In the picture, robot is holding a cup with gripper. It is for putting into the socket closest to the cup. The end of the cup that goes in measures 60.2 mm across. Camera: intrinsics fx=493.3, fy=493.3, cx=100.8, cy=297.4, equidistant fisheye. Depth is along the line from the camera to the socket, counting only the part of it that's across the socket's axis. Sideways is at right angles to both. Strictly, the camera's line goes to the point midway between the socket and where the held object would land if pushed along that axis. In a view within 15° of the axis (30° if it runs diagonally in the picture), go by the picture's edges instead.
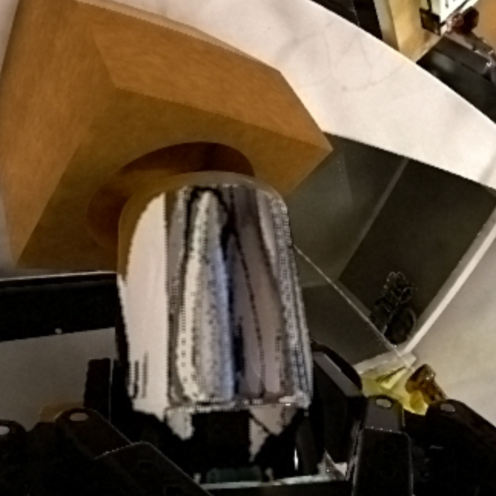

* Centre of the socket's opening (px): (172, 205)
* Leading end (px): (202, 205)
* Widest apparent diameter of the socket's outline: 175 px
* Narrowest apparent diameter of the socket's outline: 100 px
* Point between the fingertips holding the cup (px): (204, 374)
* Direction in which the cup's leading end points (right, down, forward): [-0.01, -0.97, 0.26]
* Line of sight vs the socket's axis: 56°
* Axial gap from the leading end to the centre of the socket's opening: 8.4 mm
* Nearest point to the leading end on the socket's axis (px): (180, 223)
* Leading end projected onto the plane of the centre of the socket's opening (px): (194, 187)
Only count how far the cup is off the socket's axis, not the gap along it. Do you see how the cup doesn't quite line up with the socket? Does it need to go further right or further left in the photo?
It needs to go further left.
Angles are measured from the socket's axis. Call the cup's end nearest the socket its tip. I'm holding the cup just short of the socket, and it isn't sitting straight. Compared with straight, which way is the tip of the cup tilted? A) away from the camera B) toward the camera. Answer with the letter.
B
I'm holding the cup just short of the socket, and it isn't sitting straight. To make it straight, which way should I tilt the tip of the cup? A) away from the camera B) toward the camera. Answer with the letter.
A
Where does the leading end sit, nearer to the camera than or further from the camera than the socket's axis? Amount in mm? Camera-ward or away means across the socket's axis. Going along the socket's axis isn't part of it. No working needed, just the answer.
Nearer, 5.3 mm
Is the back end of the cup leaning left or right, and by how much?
Left, 16°
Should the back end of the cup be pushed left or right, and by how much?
Right, 16°
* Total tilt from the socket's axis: 18°
